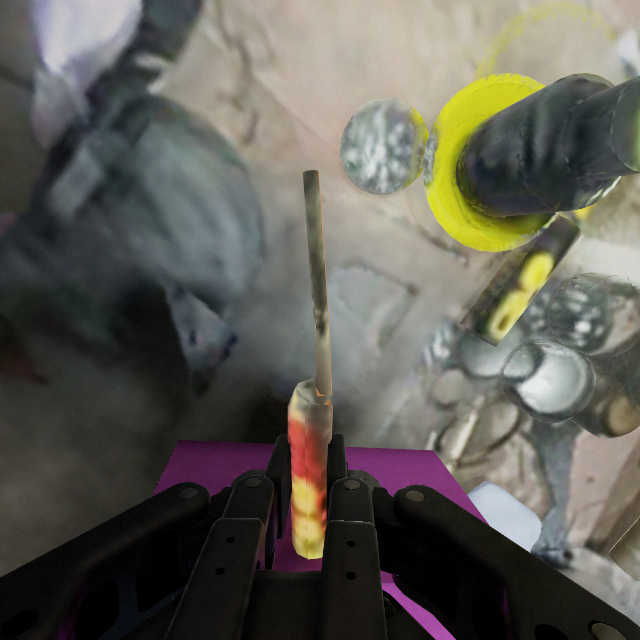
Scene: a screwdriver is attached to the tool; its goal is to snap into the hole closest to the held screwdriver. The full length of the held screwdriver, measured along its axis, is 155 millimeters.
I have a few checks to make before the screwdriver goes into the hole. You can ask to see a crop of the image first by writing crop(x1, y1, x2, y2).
crop(190, 400, 410, 620)
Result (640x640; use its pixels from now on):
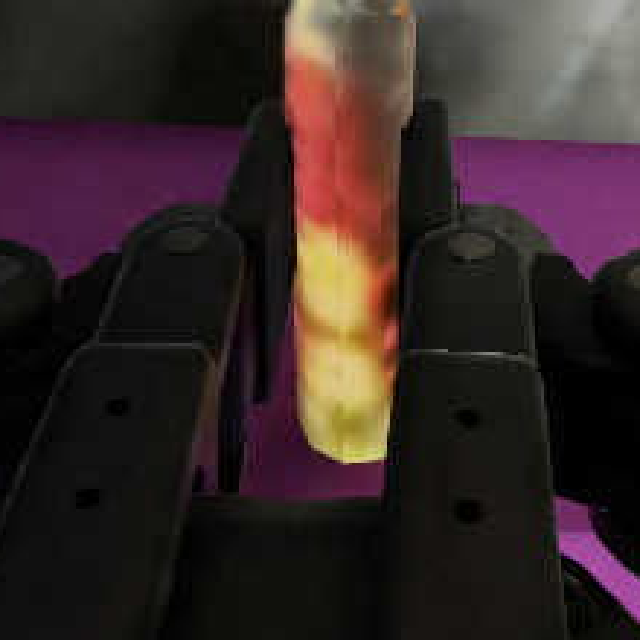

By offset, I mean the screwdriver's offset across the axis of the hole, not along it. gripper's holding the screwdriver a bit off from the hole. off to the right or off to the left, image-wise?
to the right

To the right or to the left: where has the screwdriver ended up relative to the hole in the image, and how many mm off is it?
To the right, 0.7 mm

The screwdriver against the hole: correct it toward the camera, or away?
away

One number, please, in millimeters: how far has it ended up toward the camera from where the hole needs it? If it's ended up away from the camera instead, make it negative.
+4.0 mm

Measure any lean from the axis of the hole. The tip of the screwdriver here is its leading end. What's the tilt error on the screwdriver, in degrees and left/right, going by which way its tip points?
8° right

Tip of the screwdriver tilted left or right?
Right

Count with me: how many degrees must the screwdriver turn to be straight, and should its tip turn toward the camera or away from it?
2 degrees, toward the camera.
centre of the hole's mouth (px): [354, 405]
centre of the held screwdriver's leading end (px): [357, 413]
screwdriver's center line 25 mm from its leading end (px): [352, 271]
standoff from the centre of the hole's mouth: 2.3 mm
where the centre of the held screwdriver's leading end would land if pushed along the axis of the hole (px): [356, 426]
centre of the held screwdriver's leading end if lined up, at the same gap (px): [356, 392]
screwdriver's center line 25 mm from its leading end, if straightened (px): [376, 269]
